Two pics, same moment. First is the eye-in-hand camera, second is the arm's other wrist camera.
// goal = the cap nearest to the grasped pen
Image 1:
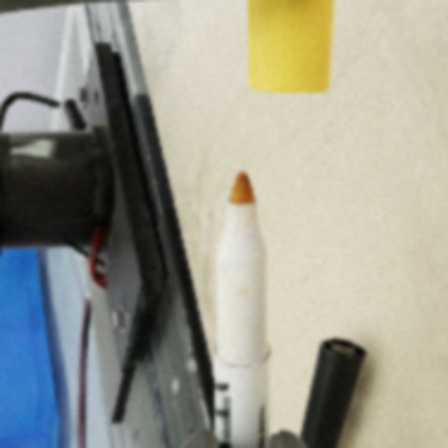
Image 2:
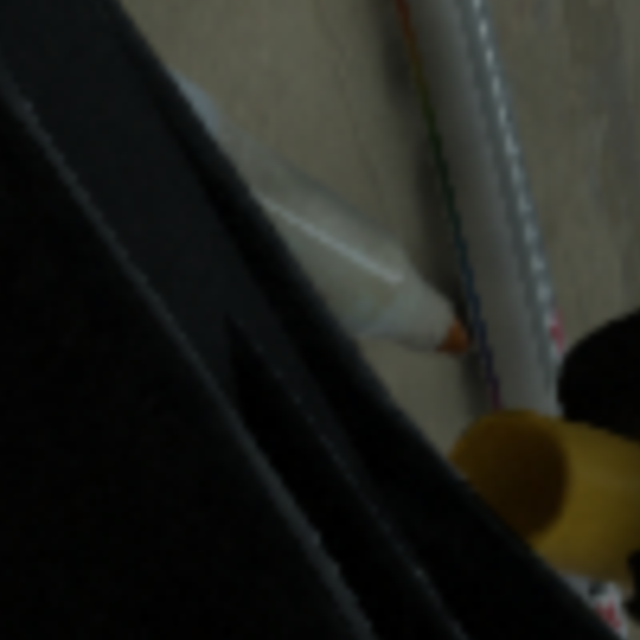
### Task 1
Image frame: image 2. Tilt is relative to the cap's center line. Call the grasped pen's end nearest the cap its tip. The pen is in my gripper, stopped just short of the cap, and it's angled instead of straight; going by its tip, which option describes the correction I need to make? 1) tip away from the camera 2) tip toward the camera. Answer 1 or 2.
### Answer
1

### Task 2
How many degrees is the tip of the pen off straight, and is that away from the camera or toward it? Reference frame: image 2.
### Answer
8°, toward the camera

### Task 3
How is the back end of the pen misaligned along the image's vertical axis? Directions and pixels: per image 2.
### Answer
Tilted up

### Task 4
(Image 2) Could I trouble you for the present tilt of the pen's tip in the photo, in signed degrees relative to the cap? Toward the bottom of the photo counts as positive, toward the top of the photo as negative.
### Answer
+9°

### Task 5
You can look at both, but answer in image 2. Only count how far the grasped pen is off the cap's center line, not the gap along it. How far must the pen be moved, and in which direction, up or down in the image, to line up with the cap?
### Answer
8.2 mm down

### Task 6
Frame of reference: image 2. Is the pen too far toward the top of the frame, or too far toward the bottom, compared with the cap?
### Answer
Too far toward the top

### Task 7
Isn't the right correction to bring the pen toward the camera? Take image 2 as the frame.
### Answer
No

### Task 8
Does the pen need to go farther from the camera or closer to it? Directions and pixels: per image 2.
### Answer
Farther from the camera, by 0.9 mm.
